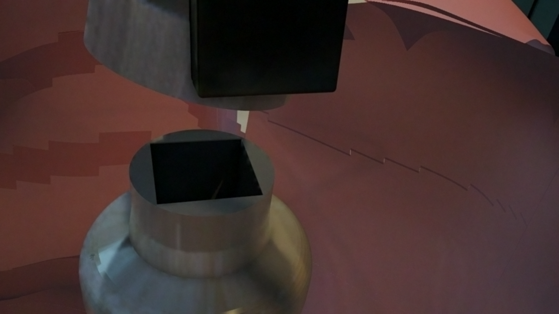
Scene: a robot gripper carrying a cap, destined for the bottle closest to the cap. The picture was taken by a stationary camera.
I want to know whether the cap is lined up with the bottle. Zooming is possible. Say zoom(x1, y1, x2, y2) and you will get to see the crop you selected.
zoom(0, 14, 300, 314)
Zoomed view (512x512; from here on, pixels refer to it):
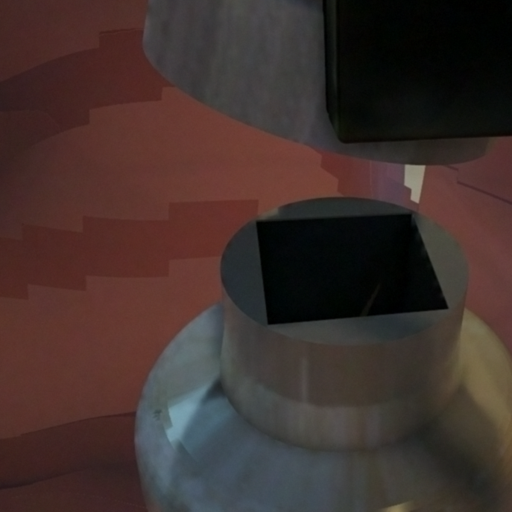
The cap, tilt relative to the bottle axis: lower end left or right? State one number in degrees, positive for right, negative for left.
-13
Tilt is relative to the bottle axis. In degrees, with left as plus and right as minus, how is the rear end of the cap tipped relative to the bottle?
-13°
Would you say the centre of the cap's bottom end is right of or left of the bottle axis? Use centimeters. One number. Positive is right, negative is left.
-0.2
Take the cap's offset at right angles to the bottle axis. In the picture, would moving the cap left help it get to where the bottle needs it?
No
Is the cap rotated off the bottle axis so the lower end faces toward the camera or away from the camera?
toward
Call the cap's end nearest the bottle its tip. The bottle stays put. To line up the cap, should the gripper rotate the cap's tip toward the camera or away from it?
Rotate the tip 6° away from the camera.
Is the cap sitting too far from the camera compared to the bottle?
Yes
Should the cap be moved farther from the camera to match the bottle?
No
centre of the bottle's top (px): x=347, y=261
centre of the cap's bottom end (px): x=331, y=82
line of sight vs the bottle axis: 54 degrees
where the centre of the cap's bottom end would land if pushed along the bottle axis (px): x=327, y=251
